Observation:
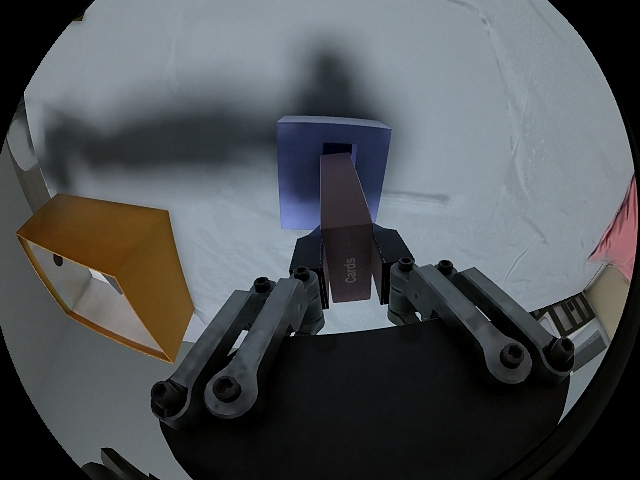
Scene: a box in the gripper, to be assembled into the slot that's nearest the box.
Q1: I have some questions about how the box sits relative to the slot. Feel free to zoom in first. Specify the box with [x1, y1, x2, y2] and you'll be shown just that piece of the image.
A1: [240, 150, 430, 340]
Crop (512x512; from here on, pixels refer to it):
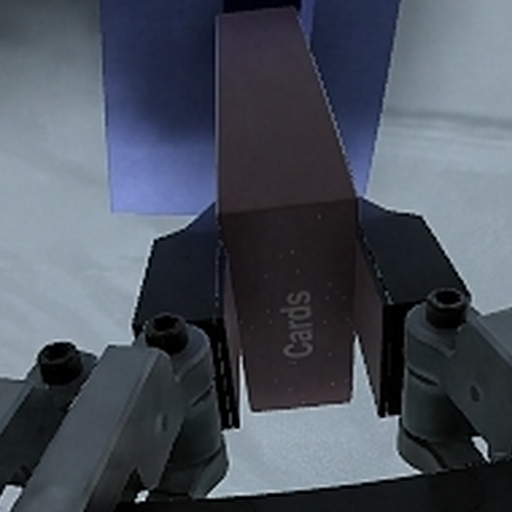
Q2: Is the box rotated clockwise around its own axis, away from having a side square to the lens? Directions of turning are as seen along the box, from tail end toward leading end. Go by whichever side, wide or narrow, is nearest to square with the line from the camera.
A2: Yes
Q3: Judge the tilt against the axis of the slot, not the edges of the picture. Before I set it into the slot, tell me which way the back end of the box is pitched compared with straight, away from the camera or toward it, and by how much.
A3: Away from the camera by 3.2°
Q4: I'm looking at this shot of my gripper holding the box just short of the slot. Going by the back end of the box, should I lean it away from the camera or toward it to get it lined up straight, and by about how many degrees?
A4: Toward the camera, 3.2°
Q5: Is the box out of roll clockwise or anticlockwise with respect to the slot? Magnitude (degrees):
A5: 10.0° anticlockwise
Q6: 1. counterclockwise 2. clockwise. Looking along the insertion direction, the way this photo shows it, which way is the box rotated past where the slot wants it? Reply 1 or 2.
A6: 1
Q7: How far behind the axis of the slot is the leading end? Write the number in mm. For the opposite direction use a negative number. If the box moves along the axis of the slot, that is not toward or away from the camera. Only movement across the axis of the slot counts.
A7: 5
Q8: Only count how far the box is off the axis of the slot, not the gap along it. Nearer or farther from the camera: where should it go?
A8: nearer
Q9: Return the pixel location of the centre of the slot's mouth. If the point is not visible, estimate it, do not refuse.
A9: (263, 77)
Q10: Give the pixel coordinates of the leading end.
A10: (264, 96)
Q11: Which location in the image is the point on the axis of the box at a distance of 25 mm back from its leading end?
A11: (271, 140)
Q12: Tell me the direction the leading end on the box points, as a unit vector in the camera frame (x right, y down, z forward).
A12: [0.00, -0.65, 0.76]
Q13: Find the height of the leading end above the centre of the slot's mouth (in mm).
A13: 4
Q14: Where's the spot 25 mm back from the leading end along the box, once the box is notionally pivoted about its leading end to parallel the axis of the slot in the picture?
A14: (271, 135)
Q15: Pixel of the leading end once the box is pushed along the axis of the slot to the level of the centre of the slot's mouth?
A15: (263, 91)
